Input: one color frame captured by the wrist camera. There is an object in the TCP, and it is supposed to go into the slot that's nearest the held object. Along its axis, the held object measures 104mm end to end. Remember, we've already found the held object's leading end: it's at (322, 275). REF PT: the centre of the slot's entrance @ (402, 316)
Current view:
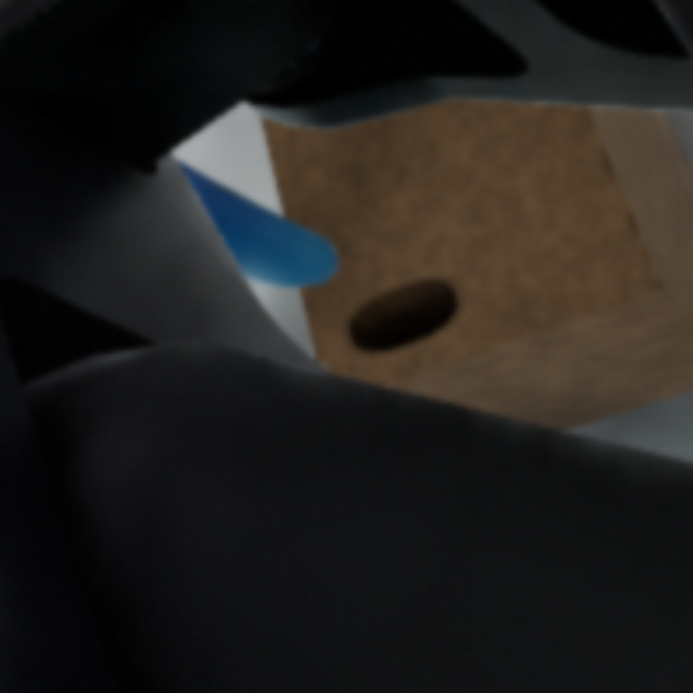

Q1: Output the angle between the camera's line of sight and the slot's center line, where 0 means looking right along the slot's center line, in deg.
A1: 30

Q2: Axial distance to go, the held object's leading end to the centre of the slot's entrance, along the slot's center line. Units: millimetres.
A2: 11.1 mm

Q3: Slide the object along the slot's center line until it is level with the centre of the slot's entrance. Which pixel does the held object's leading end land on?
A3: (363, 296)

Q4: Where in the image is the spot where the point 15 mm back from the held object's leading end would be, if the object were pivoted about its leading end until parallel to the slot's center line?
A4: (259, 244)

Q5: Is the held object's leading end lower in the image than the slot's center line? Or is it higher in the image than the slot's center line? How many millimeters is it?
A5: 0.1 mm higher

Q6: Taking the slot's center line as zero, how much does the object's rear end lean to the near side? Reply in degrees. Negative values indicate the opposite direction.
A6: 0

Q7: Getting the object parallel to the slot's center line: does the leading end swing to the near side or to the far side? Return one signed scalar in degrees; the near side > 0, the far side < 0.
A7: 0

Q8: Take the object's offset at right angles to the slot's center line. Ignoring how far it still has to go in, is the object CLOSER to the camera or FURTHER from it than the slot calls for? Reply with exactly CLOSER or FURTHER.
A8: FURTHER
